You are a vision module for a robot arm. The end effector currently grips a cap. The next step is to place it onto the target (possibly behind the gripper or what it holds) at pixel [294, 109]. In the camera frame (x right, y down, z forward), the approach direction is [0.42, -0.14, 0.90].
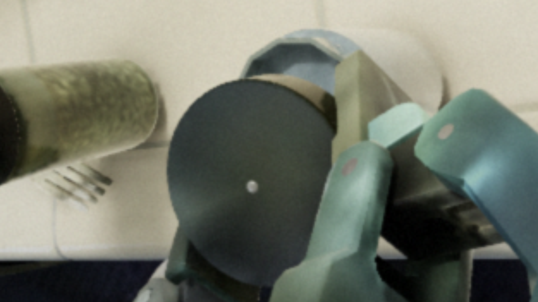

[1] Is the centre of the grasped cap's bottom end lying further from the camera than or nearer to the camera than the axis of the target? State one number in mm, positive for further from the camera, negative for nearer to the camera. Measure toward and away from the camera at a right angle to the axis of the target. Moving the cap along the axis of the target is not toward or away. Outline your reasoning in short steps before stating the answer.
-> Leading end at (279, 173), target at (294, 109)
Gap along the axis ≈ 28.6 mm
Pushed straight on, it lands at (328, 152)
Its miss has a component of 18.9 px nearer to the camera
Scale that way ≈ 3.45 px/mm
Offset = 18.9 / 3.45 = 5.5 mm
So: -5.5
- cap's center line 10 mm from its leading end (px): (258, 184)
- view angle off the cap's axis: 30°
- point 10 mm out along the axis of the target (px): (277, 113)
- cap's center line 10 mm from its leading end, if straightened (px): (258, 182)
